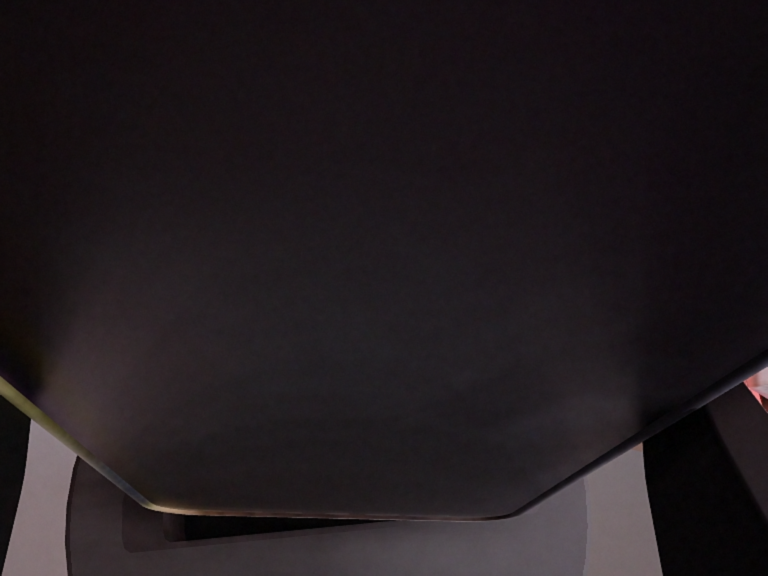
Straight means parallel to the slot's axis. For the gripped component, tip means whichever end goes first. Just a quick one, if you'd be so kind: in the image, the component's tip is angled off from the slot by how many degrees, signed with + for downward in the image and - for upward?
+6°
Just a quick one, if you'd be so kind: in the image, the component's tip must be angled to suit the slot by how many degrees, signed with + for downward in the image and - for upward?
-6°
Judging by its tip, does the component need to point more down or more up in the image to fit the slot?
up
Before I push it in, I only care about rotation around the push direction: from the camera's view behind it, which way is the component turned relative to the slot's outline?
Clockwise
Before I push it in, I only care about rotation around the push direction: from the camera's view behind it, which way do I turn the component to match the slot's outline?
Counterclockwise
